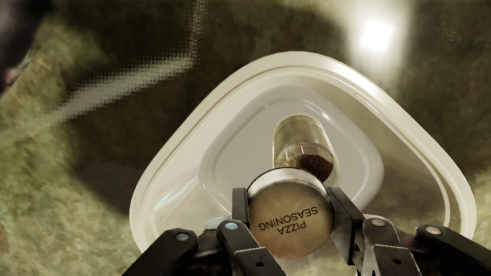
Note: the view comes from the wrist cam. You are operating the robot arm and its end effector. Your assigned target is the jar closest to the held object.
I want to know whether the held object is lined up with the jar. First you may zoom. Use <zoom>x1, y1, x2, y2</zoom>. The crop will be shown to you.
<zoom>190, 100, 360, 270</zoom>
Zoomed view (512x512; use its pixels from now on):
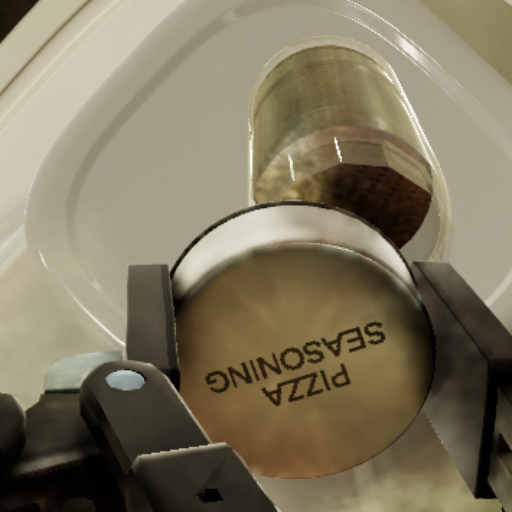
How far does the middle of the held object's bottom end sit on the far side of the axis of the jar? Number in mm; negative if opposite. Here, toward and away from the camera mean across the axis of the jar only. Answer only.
0.5
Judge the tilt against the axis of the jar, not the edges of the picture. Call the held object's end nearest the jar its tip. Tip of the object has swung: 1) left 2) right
1
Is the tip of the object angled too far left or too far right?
Too far left
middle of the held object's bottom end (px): [288, 319]
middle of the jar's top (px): [354, 247]
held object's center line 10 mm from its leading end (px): [295, 350]
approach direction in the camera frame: [0.09, -0.33, 0.94]
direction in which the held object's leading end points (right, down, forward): [0.01, -0.31, 0.95]
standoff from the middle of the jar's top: 22.5 mm
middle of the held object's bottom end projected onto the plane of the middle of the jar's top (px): [284, 257]
